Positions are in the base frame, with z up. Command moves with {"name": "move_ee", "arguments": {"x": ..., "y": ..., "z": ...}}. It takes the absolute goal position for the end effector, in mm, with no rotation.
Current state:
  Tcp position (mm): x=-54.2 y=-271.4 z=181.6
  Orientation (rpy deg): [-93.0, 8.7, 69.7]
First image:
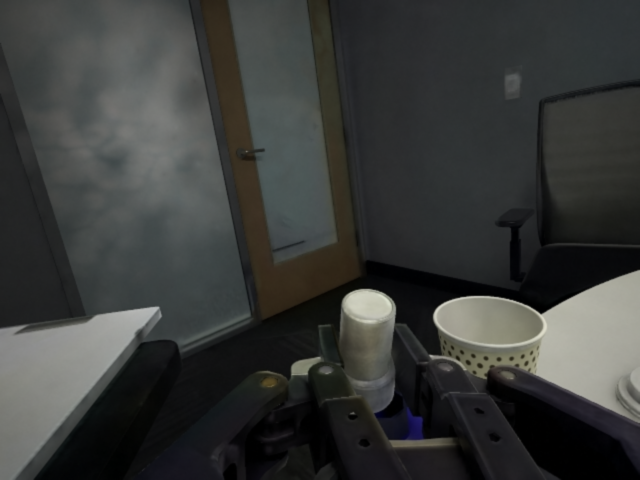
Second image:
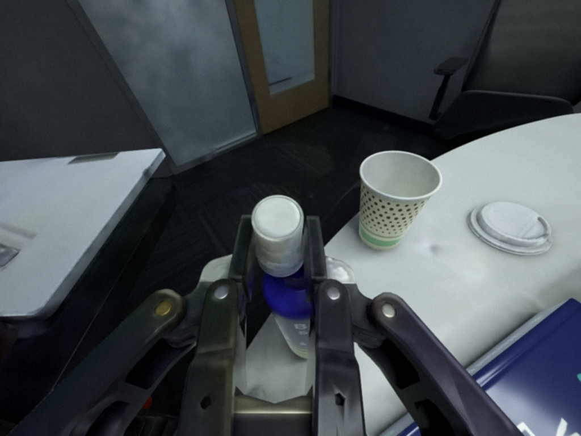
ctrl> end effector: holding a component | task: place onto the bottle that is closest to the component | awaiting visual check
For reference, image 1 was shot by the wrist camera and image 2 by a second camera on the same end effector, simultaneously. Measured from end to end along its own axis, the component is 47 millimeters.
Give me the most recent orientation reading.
[-93.0, 8.7, 69.7]
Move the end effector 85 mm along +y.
{"name": "move_ee", "arguments": {"x": -54.2, "y": -186.4, "z": 181.6}}
